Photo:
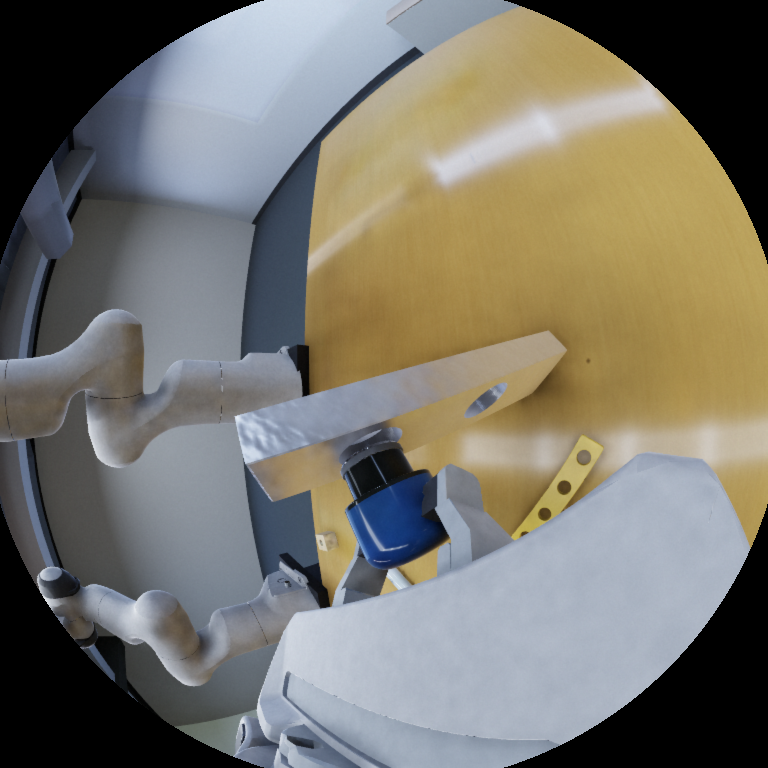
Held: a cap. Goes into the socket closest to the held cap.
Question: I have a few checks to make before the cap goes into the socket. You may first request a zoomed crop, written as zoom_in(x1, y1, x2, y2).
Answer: zoom_in(240, 360, 450, 570)
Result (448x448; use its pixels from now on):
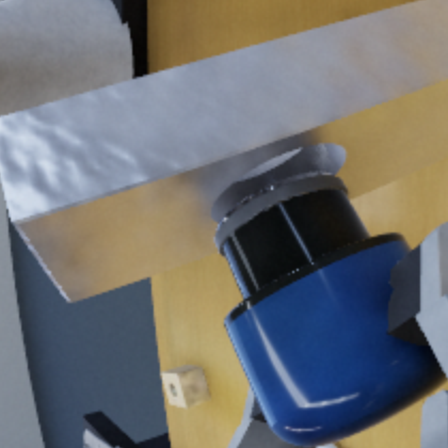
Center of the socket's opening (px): (280, 187)
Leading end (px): (276, 207)
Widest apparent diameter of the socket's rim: 150 px
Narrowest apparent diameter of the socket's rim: 51 px
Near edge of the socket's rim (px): (267, 161)
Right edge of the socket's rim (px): (346, 153)
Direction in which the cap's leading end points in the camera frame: [-0.44, -0.73, 0.52]
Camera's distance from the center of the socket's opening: 13.0 cm
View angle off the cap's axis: 70.6°
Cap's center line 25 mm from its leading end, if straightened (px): (328, 305)
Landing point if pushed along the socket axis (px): (272, 199)
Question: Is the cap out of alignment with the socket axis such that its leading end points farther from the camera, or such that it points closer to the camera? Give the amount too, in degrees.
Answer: 1.1° farther
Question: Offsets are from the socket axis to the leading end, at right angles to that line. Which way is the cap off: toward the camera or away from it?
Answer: Away from the camera, 4.8 mm.
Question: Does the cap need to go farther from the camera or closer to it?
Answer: Closer to the camera, by 4.8 mm.
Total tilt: 1.2°
